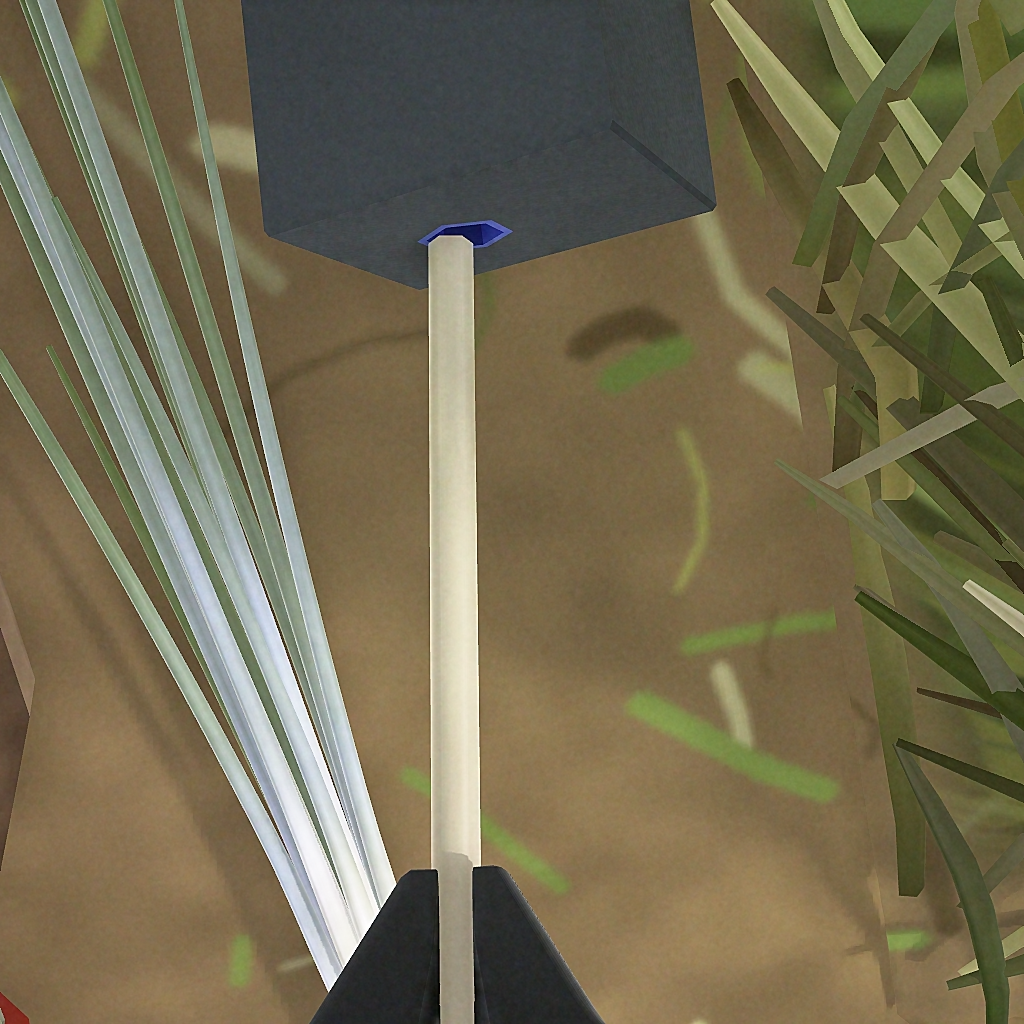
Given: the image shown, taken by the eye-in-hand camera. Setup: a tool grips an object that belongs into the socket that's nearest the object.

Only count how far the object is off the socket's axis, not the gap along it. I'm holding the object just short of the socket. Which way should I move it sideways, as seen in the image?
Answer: Right.
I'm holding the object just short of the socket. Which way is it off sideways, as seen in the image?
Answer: Left.
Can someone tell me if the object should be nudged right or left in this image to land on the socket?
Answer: It should be nudged right.
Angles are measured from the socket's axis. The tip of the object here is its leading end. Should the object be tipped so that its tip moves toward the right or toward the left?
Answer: Its tip should move toward the left.
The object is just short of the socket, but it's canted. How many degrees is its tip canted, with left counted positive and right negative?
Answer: -6°
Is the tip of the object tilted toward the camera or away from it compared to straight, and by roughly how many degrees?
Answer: Away from the camera, 6°
